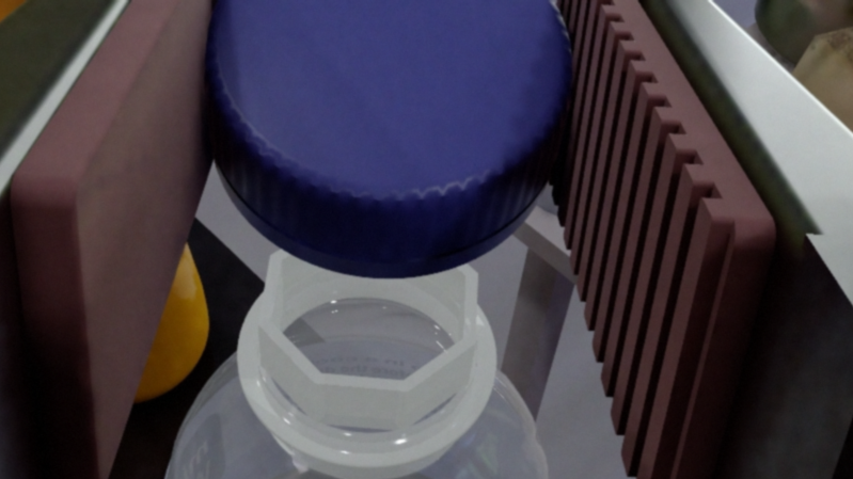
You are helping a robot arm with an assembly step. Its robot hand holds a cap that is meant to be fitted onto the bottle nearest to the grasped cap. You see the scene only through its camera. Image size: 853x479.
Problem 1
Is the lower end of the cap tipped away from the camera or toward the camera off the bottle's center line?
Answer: away

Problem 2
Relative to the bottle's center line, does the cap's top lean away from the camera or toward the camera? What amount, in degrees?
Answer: 10° toward

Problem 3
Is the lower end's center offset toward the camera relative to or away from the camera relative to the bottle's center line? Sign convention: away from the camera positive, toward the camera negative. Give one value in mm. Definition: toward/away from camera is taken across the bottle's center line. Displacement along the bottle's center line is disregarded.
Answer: -3

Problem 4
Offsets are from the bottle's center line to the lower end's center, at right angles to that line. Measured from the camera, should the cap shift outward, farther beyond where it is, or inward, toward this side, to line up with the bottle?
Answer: Outward

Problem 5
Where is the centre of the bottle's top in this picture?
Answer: (370, 298)

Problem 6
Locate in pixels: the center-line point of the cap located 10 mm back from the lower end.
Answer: (389, 56)

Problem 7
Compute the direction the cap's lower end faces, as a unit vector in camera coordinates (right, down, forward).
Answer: [-0.05, 0.46, 0.89]

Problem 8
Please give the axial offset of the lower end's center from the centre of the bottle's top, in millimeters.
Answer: 30

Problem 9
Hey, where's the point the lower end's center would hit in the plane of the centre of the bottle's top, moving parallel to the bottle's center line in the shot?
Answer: (372, 321)

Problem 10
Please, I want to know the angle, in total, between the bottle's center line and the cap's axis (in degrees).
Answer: 10
